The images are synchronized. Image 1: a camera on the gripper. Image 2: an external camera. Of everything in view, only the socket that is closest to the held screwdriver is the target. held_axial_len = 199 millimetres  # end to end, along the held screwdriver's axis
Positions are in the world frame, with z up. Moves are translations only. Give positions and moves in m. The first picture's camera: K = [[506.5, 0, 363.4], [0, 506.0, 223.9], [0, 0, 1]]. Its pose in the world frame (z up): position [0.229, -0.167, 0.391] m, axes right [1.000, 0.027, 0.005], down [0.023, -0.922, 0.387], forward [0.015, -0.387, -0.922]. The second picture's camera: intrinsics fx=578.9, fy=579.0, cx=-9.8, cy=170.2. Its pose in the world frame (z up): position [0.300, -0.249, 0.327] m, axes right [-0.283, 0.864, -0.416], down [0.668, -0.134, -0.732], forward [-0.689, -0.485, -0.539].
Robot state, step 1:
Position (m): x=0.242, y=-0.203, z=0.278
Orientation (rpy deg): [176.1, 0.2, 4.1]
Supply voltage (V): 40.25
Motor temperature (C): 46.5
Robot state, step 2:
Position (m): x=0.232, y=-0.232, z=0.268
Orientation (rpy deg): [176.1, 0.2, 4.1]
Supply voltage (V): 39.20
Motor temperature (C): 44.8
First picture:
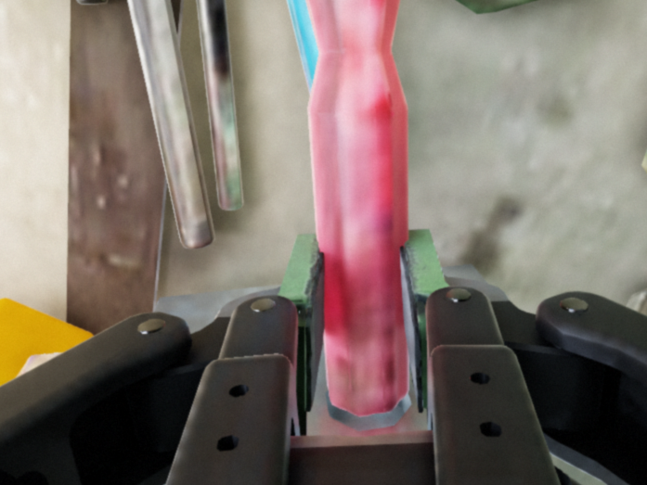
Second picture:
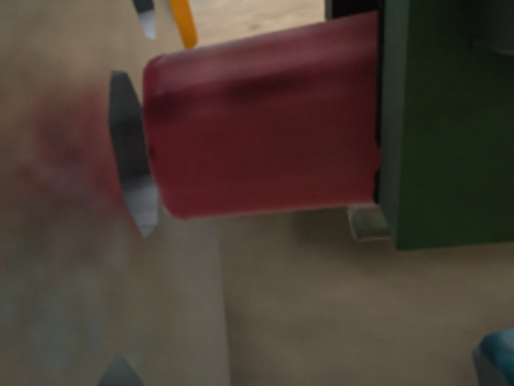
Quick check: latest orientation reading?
[176.1, 0.2, 4.1]
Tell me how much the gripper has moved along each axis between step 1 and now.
x=-0.010, y=-0.029, z=-0.010
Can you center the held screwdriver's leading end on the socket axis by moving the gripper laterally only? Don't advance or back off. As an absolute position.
x=0.232, y=-0.232, z=0.266
